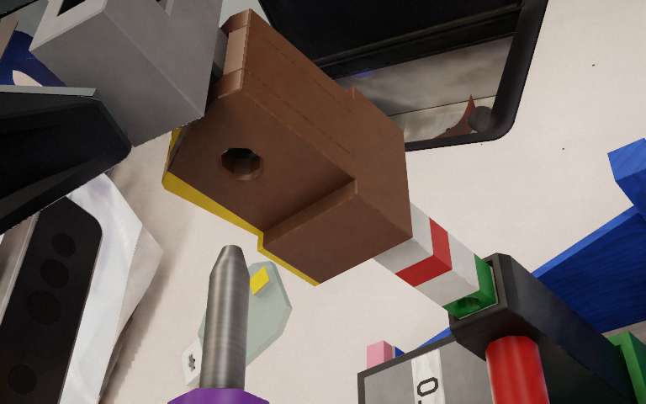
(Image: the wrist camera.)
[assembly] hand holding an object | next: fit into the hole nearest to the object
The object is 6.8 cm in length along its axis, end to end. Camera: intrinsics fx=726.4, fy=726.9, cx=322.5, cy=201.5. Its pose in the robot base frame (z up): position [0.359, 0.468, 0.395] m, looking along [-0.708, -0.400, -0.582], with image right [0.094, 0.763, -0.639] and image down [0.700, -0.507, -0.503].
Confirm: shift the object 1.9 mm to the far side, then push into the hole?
No. That move goes the wrong way. Shift the object 1.9 mm to the near side. Then slide it straight in.
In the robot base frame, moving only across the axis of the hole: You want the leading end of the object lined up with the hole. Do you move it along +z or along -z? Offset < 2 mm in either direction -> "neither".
neither
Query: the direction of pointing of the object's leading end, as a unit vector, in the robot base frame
[-0.99, 0.11, 0.02]
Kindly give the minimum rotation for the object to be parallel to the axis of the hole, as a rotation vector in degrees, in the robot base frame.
[0, -1, -1]
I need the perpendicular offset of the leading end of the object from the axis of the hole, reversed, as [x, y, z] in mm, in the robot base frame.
[0.2, 1.3, 1.4]
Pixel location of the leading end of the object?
(231, 249)
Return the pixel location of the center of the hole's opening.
(240, 164)
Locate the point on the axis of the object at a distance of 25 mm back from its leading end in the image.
(222, 379)
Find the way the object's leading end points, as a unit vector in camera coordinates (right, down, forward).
[-0.02, -0.76, 0.65]
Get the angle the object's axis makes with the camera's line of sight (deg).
54°
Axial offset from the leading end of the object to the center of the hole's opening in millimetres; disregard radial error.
19.1 mm
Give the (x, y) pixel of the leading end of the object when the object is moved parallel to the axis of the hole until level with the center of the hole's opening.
(240, 170)
